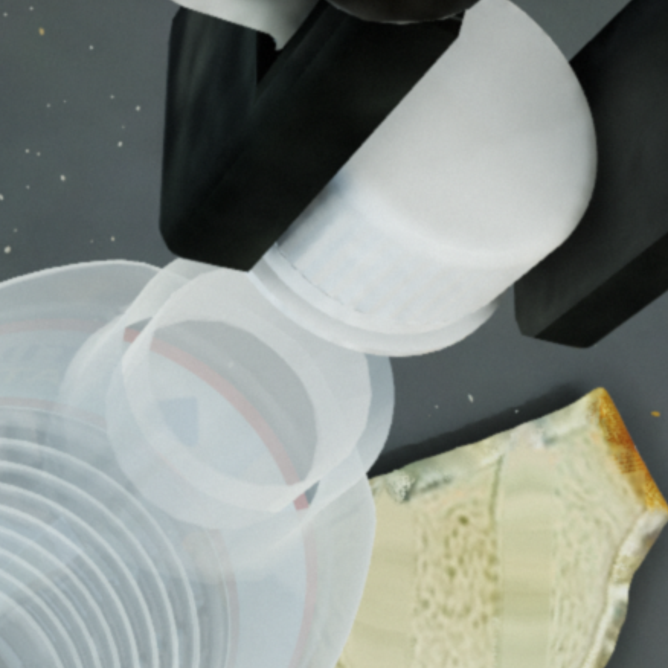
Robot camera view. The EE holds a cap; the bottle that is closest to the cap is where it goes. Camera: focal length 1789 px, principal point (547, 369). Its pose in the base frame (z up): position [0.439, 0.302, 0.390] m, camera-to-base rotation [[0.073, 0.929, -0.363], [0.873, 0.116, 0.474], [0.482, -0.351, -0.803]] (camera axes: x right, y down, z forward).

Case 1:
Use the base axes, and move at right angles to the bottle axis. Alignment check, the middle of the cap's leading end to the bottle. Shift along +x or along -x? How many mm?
+x, 4.4 mm
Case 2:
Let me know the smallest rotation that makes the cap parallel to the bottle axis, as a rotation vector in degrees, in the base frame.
[1, 1, 0]
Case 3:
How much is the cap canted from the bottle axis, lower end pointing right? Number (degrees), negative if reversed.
-1
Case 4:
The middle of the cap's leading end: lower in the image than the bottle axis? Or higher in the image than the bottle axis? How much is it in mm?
Higher, 4.3 mm
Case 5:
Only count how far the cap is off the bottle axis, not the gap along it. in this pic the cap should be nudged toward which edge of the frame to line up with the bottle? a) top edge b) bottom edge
b
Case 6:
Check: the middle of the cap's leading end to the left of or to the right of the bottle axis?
Left
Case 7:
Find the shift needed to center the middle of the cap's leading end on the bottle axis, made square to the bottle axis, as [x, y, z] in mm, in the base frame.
[4.4, 1.5, 0.0]
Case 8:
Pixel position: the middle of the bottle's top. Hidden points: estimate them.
(263, 374)
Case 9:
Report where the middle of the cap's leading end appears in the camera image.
(365, 202)
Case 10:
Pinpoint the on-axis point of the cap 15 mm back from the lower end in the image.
(450, 115)
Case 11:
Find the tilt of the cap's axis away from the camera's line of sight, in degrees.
37 degrees
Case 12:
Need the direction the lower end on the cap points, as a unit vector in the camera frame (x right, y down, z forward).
[-0.50, 0.36, 0.79]
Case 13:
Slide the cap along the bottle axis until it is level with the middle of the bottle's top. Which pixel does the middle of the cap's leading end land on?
(247, 328)
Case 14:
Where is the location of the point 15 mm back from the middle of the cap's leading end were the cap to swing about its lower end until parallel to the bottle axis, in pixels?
(446, 117)
